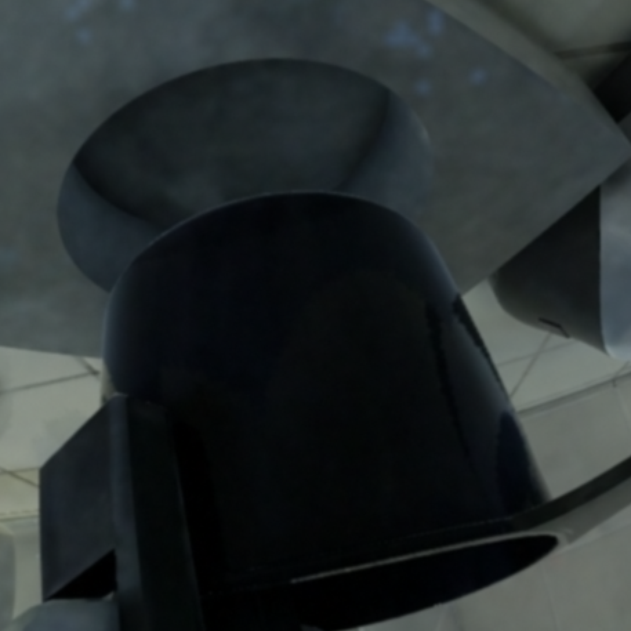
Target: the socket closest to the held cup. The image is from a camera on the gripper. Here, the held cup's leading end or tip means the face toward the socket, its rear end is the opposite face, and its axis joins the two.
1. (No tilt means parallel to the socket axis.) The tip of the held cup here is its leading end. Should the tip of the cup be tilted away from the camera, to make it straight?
No

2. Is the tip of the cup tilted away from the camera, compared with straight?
Yes

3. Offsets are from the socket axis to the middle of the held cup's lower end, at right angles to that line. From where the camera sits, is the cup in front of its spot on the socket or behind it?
behind

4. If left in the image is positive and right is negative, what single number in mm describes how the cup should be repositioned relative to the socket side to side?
+0.7 mm

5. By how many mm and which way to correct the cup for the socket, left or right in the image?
0.7 mm left
